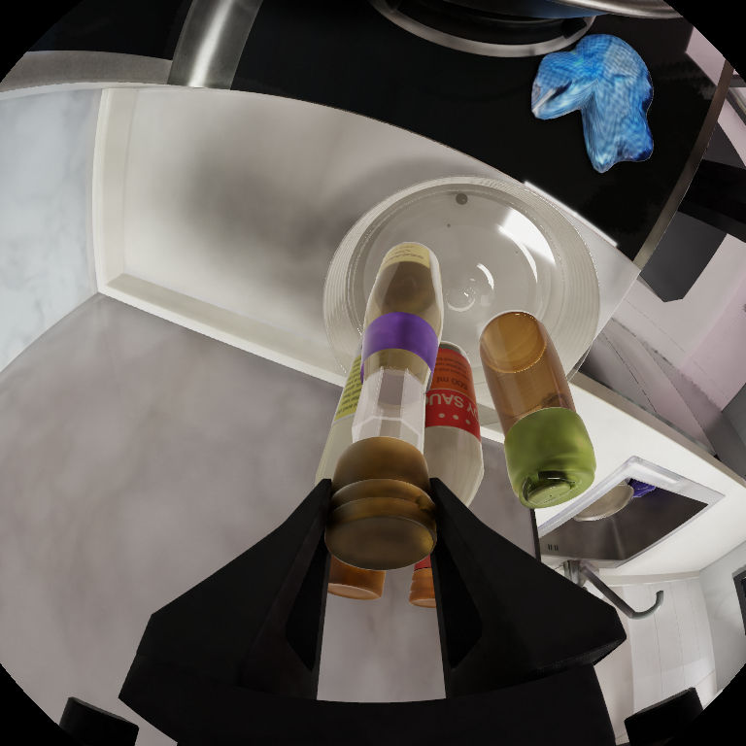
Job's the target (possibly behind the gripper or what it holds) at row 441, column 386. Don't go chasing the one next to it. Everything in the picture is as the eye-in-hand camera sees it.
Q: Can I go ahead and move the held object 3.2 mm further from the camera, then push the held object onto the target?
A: No. That move goes the wrong way. Swing the held object's back end 6° to the left and 11° further from the camera, pivoting on its leading end. Move the held object 3.2 mm nearer to the camera. Then slide it straight on.

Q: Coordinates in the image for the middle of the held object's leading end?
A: (381, 470)

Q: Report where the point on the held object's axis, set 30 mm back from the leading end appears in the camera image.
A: (380, 538)

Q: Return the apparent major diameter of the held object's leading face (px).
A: 92 px

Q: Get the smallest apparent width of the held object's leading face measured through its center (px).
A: 65 px

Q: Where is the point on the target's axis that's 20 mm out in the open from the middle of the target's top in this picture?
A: (379, 484)

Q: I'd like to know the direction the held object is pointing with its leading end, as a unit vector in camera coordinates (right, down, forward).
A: [0.02, -0.46, 0.89]

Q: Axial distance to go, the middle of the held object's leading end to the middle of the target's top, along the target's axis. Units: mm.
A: 11.9 mm

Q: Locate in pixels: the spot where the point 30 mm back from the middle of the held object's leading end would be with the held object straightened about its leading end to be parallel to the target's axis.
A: (368, 545)

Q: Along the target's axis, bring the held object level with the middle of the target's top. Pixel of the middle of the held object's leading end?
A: (385, 446)
